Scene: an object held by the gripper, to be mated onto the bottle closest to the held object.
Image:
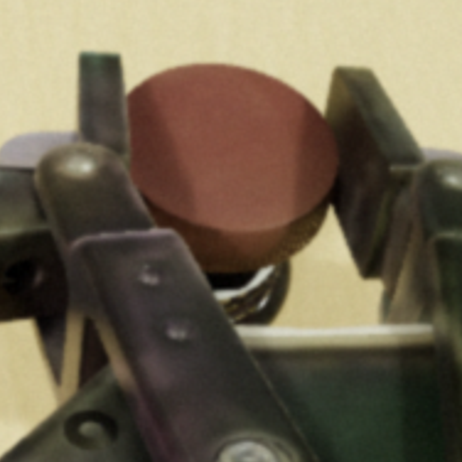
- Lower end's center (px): (217, 179)
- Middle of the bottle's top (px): (205, 225)
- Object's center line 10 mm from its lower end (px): (226, 142)
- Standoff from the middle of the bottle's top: 36.2 mm
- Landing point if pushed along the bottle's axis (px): (195, 256)
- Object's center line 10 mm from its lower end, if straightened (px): (224, 153)
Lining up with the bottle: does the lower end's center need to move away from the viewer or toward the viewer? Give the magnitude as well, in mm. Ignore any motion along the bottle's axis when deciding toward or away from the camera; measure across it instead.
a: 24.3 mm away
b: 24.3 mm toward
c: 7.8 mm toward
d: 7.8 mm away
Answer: d
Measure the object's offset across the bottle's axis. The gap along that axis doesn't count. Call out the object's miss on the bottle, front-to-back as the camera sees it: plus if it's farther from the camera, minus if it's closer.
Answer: -7.8 mm
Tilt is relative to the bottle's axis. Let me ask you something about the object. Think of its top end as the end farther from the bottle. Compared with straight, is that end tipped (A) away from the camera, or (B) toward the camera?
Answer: A
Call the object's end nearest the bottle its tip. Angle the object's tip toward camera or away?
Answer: away
